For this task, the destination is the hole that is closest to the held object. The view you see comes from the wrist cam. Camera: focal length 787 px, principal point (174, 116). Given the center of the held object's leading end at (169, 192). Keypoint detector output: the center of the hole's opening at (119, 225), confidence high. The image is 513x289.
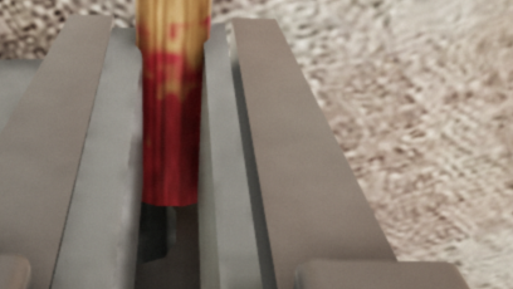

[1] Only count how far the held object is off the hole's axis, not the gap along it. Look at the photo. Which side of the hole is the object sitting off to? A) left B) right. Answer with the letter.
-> B

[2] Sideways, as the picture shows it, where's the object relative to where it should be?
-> Too far right

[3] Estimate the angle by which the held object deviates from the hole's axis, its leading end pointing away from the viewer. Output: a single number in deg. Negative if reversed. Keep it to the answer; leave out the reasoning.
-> 1

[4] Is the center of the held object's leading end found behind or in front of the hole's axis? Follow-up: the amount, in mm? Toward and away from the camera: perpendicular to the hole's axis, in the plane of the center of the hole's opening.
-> behind, 2 mm

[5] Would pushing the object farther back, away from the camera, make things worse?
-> Yes

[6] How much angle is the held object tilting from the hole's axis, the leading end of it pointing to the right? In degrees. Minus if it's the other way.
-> -1

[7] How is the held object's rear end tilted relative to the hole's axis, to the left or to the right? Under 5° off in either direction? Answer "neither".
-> neither
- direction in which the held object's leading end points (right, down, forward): [-0.02, 0.84, 0.54]
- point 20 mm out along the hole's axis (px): (112, 43)
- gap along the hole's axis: 3 mm
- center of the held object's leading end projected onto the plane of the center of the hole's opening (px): (169, 214)
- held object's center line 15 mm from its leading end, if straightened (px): (170, 57)
